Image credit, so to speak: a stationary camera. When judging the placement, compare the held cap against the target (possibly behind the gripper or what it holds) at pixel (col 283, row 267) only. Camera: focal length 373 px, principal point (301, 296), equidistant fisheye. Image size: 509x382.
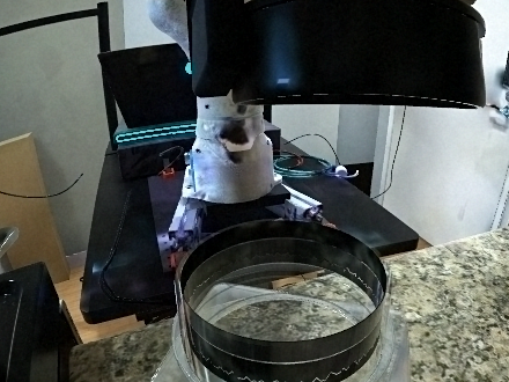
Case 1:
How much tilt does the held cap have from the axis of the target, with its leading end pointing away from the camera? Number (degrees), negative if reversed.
-11
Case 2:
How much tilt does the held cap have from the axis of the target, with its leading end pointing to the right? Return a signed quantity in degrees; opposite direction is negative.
+4
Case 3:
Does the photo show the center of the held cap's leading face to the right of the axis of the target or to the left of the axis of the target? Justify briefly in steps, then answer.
Leading end at (359, 100), target at (283, 267)
Gap along the axis ≈ 34.5 mm
Pushed straight on, it lands at (345, 235)
Its miss has a component of 59.8 px to the right
Scale that way ≈ 4.18 px/mm
Offset = 59.8 / 4.18 = 14.3 mm
=> Right
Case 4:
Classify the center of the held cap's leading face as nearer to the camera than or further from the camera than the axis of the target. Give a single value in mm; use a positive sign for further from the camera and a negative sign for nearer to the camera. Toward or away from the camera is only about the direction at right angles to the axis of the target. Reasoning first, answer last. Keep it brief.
Leading end at (359, 100), target at (283, 267)
Gap along the axis ≈ 34.5 mm
Pushed straight on, it lands at (345, 235)
Its miss has a component of 35.9 px further from the camera
Scale that way ≈ 2.17 px/mm
Offset = 35.9 / 2.17 = 16.5 mm
=> +16.5
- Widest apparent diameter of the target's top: 219 px
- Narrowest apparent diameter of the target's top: 128 px
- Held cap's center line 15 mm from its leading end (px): (357, 36)
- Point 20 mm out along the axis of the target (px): (284, 182)
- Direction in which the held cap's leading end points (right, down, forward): [0.03, 0.89, 0.46]
